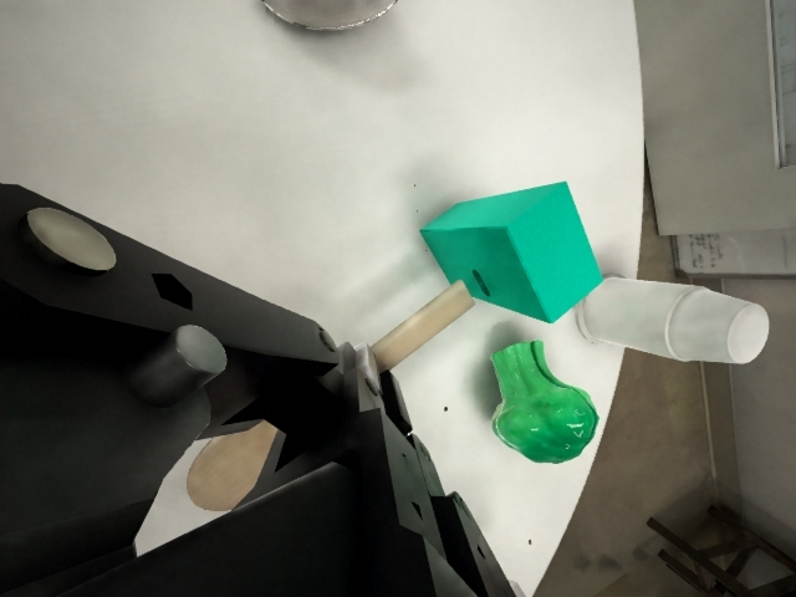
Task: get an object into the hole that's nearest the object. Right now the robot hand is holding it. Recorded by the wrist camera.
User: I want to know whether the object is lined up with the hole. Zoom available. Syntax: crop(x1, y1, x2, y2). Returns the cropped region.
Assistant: crop(350, 240, 520, 410)
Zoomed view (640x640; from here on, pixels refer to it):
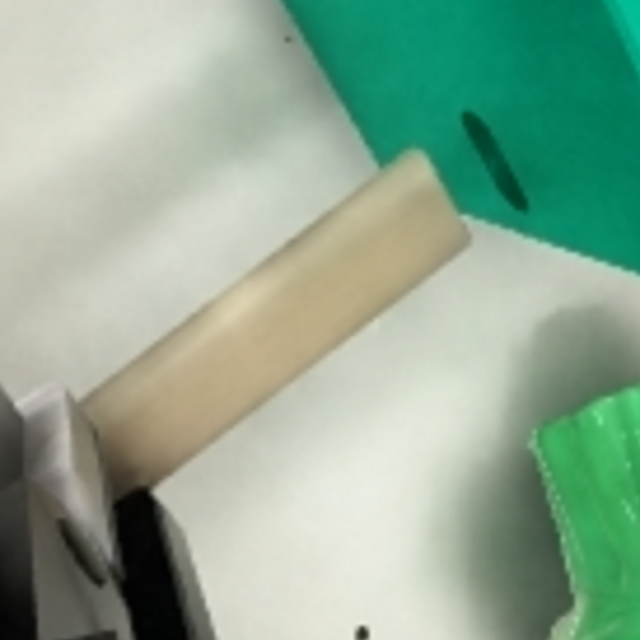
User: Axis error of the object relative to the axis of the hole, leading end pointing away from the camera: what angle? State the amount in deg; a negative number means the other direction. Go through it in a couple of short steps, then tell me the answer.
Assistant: If it were straight, the object would be seen about 71° from end-on
It's seen about 71° from end-on
Its back end leans 71 - 71 = 0°
=> 0
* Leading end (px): (445, 193)
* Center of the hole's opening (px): (495, 162)
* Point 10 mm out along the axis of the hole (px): (428, 214)
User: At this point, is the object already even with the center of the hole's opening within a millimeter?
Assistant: No
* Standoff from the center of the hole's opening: 6.8 mm
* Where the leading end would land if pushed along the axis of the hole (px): (490, 158)
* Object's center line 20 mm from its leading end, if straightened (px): (309, 299)
